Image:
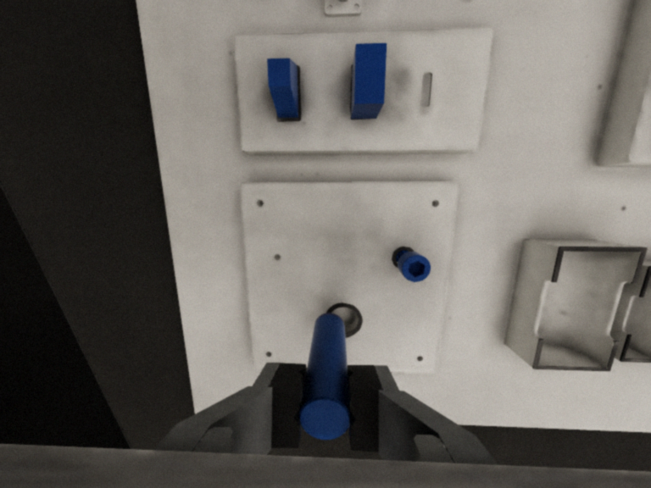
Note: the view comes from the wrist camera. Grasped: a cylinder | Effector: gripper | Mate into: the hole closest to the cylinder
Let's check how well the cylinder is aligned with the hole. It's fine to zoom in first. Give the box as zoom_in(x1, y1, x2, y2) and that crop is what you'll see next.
zoom_in(280, 270, 450, 440)
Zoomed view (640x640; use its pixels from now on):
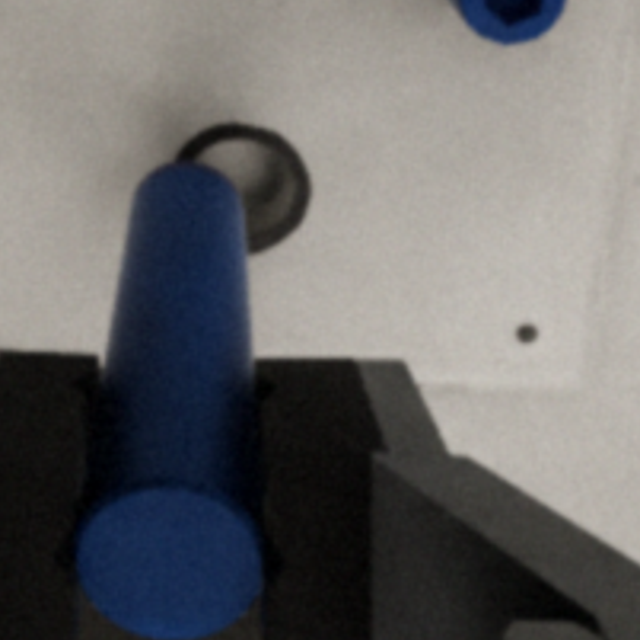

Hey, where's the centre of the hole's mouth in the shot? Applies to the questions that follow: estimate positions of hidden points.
[239, 190]

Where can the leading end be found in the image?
[187, 211]

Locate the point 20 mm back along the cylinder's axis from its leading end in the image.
[182, 308]

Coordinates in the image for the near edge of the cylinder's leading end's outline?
[185, 158]

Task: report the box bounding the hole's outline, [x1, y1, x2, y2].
[183, 139, 294, 241]

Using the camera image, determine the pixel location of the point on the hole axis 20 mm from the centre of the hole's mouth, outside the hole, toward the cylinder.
[245, 275]

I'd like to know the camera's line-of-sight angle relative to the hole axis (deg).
31

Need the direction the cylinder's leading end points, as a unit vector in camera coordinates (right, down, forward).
[0.05, -0.19, 0.98]

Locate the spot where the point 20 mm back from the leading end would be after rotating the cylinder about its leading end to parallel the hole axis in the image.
[183, 308]

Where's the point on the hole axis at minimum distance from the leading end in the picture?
[242, 228]

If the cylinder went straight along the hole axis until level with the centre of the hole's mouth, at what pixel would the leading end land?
[188, 174]

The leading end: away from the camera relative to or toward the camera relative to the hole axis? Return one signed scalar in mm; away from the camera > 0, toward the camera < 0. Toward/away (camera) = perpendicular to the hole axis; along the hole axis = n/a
-3
